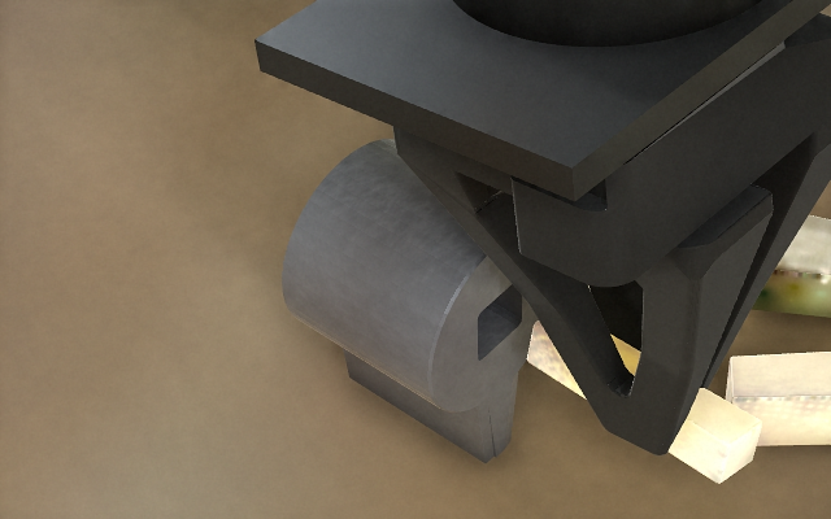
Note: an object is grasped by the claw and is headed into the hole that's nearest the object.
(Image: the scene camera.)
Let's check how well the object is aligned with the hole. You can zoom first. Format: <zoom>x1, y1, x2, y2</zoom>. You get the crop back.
<zoom>470, 230, 630, 390</zoom>
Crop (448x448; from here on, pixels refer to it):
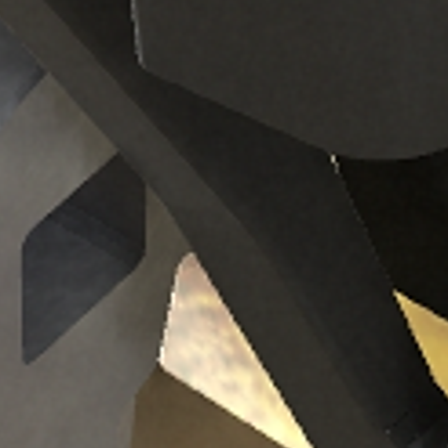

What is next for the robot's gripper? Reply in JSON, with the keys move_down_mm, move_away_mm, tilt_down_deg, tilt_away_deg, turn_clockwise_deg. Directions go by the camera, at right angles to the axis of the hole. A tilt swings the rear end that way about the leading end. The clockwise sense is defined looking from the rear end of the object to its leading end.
{"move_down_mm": 1.8, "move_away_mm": -5.2, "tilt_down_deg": -1, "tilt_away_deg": -1, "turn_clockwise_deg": -13}

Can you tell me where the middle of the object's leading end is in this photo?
[201, 287]

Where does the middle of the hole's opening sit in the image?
[84, 249]

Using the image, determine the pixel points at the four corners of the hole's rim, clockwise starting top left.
[20, 235], [146, 126], [145, 262], [22, 370]

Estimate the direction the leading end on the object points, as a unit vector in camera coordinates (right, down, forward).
[-0.75, -0.46, 0.47]

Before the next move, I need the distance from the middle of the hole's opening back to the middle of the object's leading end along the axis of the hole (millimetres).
6.7 mm

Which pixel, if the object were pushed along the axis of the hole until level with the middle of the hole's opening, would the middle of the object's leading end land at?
[126, 243]

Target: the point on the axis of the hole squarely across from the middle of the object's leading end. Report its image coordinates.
[160, 293]
